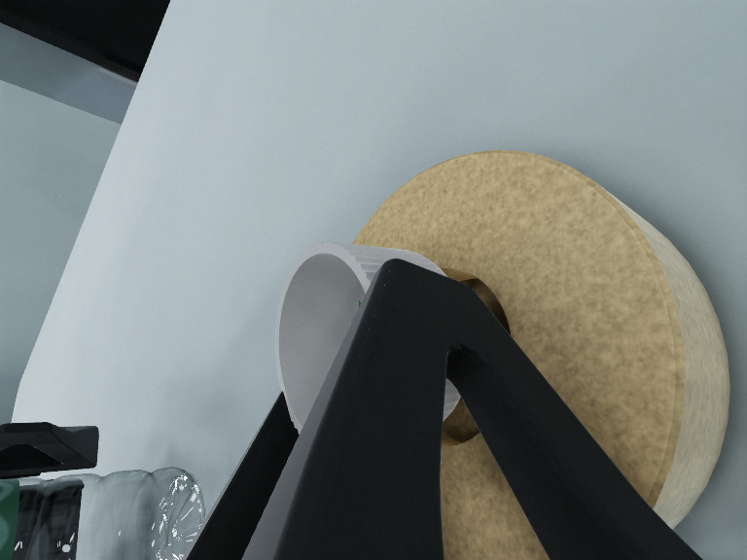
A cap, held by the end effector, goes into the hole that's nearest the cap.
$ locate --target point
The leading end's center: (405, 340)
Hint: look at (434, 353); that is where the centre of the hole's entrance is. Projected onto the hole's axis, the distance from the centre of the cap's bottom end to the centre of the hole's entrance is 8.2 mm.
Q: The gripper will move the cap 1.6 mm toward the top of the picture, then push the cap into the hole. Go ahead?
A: Not yet. That move goes the wrong way. Tilt the cap's back end 9.3° toward the top of the picture and 3.3° to the near side, pivoting on its leading end. Shift the cap 1.6 mm toward the bottom of the picture. Then guide it straight in.

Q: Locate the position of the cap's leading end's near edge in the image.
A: (475, 350)

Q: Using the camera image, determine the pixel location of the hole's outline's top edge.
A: (444, 268)

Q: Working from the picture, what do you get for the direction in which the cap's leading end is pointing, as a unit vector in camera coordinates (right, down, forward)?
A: [0.80, 0.03, 0.60]

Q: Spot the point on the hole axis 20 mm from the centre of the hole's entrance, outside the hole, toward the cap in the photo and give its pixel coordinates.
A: (349, 342)

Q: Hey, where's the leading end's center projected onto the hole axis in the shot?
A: (403, 349)

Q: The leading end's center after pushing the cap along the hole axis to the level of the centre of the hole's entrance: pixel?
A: (436, 345)

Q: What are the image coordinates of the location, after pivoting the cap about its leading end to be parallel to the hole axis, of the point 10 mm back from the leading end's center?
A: (360, 333)

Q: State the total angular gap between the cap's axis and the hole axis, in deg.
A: 9.8

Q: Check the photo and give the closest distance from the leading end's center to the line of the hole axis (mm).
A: 1.6
